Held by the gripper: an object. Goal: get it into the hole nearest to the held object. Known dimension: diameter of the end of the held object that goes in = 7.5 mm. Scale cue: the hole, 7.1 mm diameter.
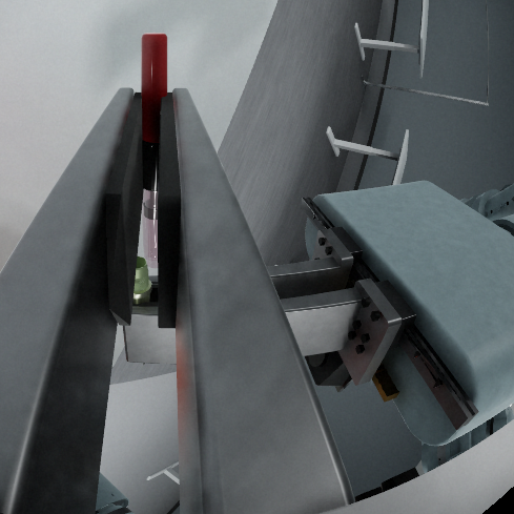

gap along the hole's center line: 0.6 cm
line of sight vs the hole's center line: 53°

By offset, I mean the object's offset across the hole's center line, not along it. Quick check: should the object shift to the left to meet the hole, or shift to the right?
It should shift to the left.
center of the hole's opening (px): (135, 262)
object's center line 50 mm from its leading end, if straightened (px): (155, 110)
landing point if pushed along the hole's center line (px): (155, 276)
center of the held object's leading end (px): (155, 262)
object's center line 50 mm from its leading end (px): (154, 115)

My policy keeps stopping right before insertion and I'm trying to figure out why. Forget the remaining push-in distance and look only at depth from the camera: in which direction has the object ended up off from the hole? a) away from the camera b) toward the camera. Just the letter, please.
b

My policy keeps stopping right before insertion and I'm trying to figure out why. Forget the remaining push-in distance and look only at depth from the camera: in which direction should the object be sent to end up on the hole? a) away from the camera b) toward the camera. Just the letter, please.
a

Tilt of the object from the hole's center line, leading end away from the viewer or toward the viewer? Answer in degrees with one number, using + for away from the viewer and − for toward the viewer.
+5

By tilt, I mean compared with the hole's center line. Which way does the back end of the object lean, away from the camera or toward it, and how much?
Toward the camera, 5 degrees.
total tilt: 5°
